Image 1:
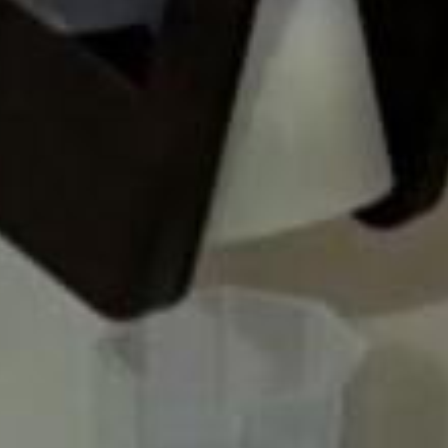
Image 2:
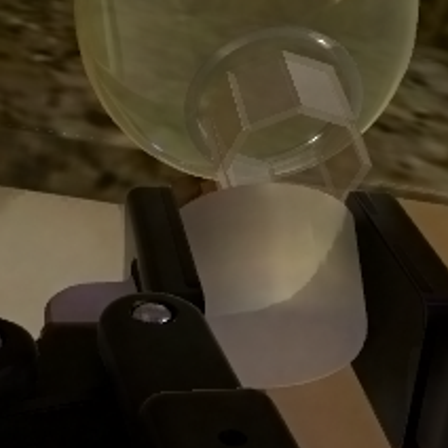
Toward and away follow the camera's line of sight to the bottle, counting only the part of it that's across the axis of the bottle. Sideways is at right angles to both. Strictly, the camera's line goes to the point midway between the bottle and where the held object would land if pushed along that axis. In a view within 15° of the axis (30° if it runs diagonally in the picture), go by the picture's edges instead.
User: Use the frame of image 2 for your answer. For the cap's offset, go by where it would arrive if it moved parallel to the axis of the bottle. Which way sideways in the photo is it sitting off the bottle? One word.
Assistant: left
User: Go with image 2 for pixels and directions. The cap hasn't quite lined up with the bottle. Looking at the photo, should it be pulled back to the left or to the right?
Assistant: It should be pulled back to the right.
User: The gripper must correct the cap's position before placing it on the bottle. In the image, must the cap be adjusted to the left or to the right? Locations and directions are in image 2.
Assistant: To the right
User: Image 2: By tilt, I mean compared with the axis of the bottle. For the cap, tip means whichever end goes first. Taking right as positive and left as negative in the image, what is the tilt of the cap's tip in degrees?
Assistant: 9°
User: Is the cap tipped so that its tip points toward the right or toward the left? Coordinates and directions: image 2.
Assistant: Its tip points toward the right.
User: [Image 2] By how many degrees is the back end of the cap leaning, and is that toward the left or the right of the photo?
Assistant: 9°, toward the left.
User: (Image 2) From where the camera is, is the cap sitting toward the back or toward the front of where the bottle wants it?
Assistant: back
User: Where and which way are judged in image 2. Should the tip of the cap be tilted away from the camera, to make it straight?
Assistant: Yes
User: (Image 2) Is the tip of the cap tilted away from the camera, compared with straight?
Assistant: No
